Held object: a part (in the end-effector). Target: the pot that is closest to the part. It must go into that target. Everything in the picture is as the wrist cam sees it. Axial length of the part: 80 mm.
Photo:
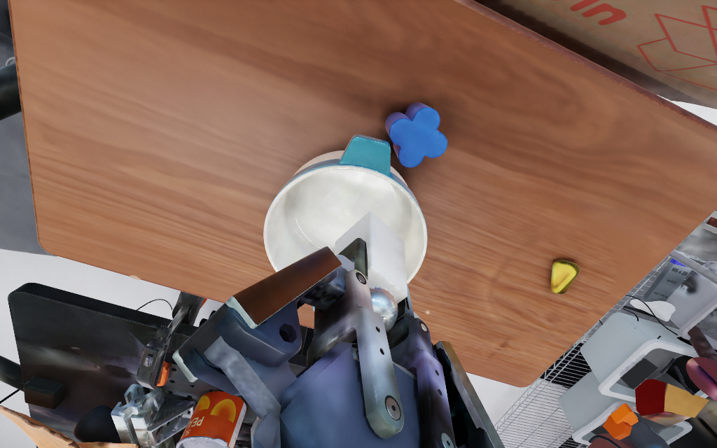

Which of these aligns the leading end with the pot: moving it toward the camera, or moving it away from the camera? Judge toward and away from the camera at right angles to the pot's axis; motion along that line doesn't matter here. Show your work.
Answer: Leading end at (369,241), pot at (345,245)
Gap along the axis ≈ 12.1 mm
Pushed straight in, it lands at (369,233)
Its miss has a component of 13.0 px toward the camera
Scale that way ≈ 1.14 px/mm
Offset = 13.0 / 1.14 = 11.4 mm
=> Away
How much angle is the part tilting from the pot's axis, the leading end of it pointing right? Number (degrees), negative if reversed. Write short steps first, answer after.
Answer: Leading end at (369,241)
50 mm back along its center line: (371,287)
If it were straight, that would be at (371,288)
The difference has a component of 0.2 px left
At about 1.78 px/mm, that's 0.2 / 1.78 = 0.1 mm
Its back end leans asin(0.1 / 50) = 0° that way
=> 0
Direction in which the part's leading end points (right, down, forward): [0.01, -0.46, 0.89]
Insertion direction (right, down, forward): [0.01, -0.47, 0.88]
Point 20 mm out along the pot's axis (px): (344,260)
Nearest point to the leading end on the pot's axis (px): (344,254)
